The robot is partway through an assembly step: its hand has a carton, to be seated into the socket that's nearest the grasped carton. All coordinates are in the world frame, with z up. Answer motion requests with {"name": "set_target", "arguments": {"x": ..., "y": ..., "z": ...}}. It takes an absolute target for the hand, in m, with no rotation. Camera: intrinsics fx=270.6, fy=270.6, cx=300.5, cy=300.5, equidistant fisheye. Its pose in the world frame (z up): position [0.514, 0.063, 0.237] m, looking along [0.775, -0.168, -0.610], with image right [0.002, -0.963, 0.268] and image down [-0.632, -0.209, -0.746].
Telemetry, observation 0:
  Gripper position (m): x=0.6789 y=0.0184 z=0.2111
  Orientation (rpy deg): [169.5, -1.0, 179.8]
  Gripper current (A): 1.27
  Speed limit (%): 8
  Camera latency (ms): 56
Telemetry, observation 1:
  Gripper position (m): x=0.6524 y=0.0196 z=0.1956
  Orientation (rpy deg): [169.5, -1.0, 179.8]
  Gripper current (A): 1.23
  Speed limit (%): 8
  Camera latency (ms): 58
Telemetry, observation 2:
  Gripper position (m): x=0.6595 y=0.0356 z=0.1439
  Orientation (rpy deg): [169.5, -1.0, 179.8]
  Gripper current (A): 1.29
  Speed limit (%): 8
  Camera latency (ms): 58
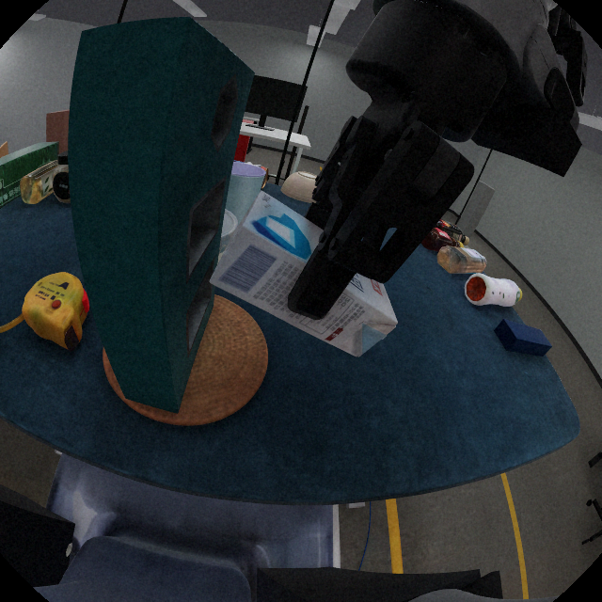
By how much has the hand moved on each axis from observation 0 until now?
x=-0.0194 y=0.0172 z=-0.0672
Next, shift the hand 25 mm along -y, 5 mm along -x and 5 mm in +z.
{"name": "set_target", "arguments": {"x": 0.6545, "y": 0.0106, "z": 0.1489}}
